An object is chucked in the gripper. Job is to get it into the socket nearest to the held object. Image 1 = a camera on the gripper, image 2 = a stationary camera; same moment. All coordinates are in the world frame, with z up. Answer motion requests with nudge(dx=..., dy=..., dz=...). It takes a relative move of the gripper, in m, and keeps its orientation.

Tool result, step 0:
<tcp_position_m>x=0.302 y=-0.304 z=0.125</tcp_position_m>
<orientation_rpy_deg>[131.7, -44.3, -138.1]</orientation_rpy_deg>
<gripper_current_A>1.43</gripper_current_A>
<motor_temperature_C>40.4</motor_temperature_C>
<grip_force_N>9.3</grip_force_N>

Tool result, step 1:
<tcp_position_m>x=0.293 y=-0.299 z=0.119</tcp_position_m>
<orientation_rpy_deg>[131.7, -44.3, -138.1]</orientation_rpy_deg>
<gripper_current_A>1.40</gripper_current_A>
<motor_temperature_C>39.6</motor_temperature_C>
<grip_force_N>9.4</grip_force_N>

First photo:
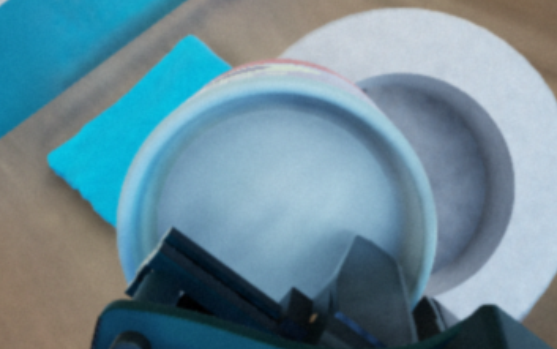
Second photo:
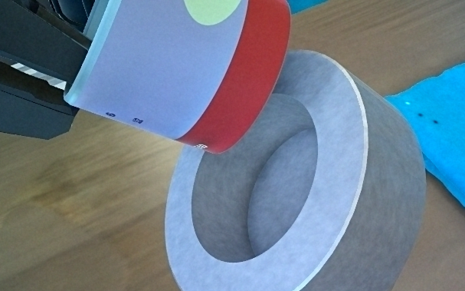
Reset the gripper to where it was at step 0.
nudge(dx=0.009, dy=-0.005, dz=0.006)

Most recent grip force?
9.4 N

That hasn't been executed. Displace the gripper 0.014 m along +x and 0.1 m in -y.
nudge(dx=0.014, dy=-0.100, dz=0.000)
